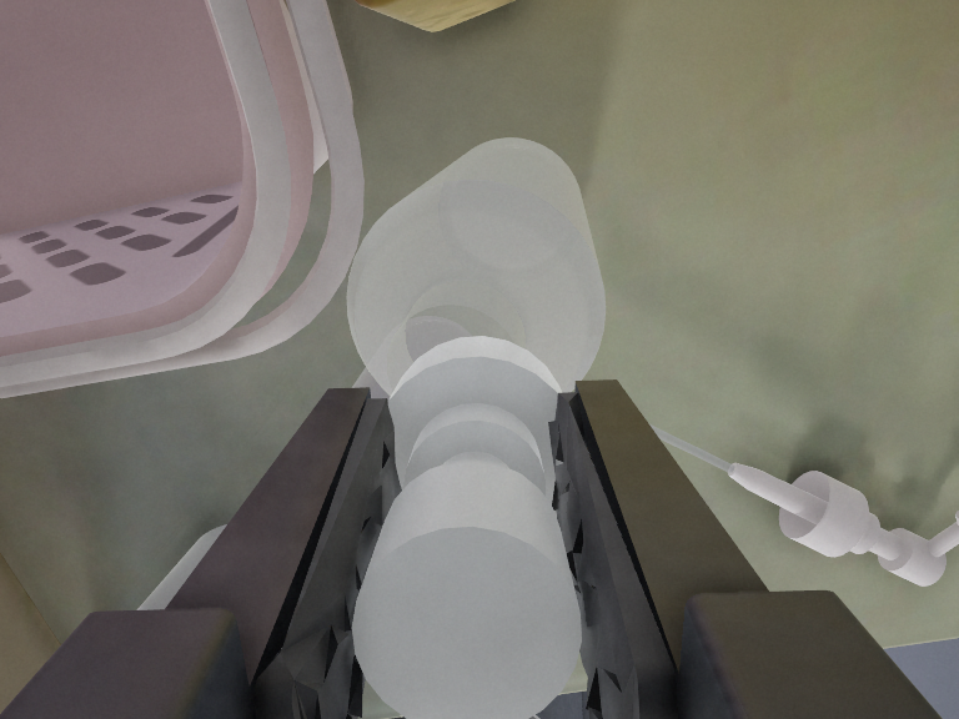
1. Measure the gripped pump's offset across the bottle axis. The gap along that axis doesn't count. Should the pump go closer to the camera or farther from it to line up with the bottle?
Closer
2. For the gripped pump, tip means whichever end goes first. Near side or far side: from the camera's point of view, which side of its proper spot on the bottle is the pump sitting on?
Far side
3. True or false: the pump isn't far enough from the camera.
False
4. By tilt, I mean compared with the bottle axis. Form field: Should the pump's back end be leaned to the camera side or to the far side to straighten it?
The back end should be leaned 10° to the far side.
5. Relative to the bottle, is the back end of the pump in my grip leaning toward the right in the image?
Yes
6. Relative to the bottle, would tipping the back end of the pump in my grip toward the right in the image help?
No
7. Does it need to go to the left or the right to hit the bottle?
left
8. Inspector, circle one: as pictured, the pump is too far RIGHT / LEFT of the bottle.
Right
